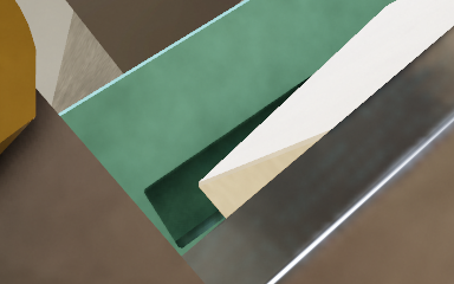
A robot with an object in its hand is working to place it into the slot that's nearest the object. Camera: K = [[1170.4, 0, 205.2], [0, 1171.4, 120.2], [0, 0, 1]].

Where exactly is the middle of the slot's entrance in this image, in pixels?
(257, 152)
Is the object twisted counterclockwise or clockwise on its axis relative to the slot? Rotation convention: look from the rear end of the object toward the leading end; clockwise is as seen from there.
counterclockwise
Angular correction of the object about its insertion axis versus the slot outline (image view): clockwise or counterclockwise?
clockwise
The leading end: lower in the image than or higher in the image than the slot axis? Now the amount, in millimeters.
1.6 mm higher
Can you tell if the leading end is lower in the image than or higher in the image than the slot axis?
higher
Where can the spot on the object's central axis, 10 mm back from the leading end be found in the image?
(340, 108)
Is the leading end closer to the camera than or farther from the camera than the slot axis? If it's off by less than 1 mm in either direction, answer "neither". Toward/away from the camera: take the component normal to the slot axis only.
closer
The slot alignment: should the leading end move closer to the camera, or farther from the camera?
farther
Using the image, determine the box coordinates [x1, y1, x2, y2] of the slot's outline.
[142, 64, 360, 249]
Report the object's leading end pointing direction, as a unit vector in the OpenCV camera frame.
[-0.34, 0.18, 0.92]
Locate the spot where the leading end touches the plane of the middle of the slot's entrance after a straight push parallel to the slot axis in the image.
(239, 152)
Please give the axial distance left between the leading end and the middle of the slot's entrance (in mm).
32.9
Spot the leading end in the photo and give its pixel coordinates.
(318, 118)
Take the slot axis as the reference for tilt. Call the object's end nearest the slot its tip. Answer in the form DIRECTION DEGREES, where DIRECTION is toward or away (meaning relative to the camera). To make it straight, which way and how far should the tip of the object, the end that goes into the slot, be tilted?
toward 7
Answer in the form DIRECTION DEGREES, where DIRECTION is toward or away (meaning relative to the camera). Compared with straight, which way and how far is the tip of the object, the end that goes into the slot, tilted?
away 7
